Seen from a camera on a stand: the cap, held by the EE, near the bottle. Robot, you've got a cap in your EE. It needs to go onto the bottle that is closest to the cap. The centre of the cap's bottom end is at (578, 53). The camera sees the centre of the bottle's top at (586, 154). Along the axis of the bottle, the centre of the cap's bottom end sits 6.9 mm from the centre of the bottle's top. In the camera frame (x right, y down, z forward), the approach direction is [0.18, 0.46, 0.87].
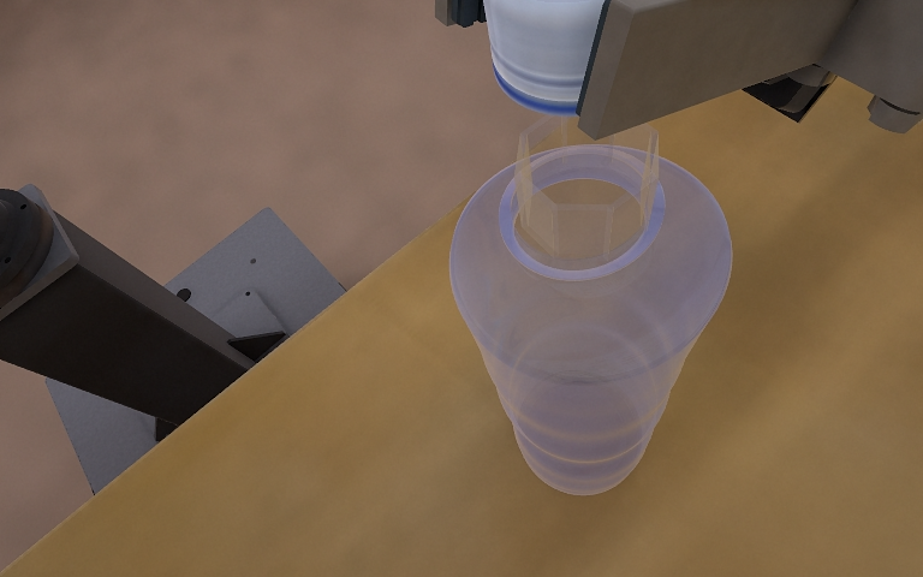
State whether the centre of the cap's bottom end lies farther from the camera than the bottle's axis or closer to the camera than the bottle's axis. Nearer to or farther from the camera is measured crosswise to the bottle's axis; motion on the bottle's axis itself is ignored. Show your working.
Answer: Leading end at (578, 53), bottle at (586, 154)
Gap along the axis ≈ 6.9 mm
Pushed straight on, it lands at (578, 81)
Its miss has a component of 73.1 px farther from the camera
Scale that way ≈ 3.72 px/mm
Offset = 73.1 / 3.72 = 19.7 mm
Answer: Farther
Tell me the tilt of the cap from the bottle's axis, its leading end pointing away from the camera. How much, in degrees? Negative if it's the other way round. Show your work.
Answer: Leading end at (578, 53)
10 mm back along its center line: (578, 7)
If it were straight, that would be at (579, 6)
The difference has a component of 0.4 px closer to the camera
At about 3.6 px/mm, that's 0.4 / 3.6 = 0.1 mm
Its upper end leans asin(0.1 / 10) = 1° that way, so its leading end points farther from the camera
Answer: 1
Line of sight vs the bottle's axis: 41°
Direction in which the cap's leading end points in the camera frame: [0.19, 0.45, 0.87]
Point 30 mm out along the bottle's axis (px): (591, 10)
